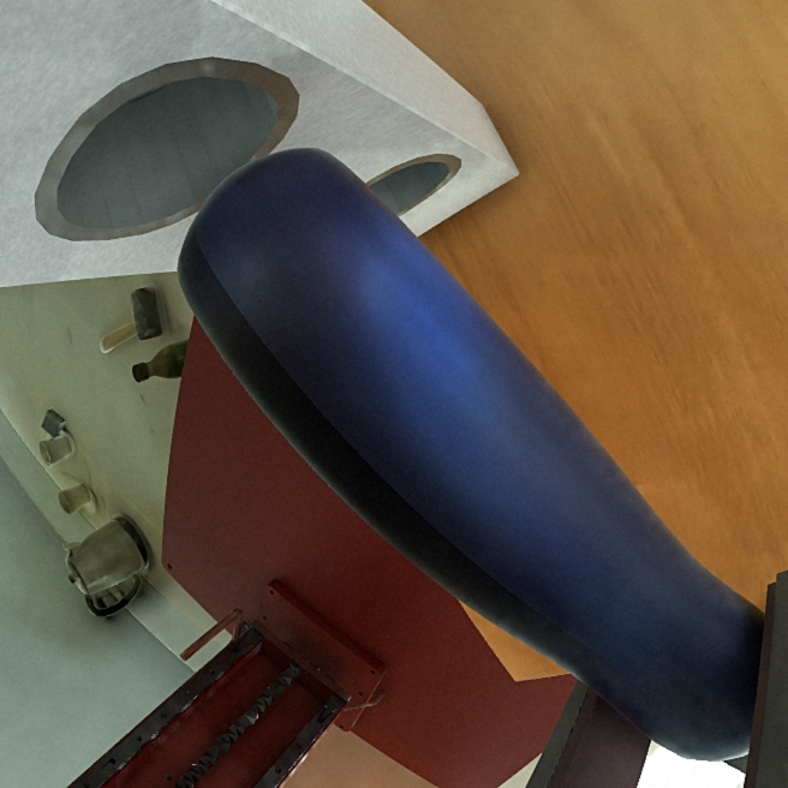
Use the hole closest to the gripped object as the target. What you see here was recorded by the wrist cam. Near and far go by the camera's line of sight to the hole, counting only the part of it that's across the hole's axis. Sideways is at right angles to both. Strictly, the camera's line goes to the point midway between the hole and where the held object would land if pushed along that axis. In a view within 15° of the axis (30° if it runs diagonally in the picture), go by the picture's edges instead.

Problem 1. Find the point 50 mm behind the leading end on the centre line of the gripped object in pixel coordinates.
[467, 460]

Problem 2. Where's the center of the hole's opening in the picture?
[167, 160]

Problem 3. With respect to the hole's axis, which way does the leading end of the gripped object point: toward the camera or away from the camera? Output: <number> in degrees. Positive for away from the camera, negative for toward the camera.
-5.2

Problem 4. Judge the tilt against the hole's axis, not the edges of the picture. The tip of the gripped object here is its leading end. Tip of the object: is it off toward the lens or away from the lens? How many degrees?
Toward the lens, 5.2°

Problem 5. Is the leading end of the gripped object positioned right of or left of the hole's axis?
right

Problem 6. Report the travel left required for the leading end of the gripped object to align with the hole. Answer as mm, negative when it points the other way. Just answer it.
7.2

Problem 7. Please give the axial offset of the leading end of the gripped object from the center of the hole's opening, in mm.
8.7 mm

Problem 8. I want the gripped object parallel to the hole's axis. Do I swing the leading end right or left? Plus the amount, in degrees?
right, 14.8°

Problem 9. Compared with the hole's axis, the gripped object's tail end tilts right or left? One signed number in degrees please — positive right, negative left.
14.8

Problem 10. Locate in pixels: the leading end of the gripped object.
[232, 190]

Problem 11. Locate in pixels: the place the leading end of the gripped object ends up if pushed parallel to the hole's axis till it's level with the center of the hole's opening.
[212, 139]
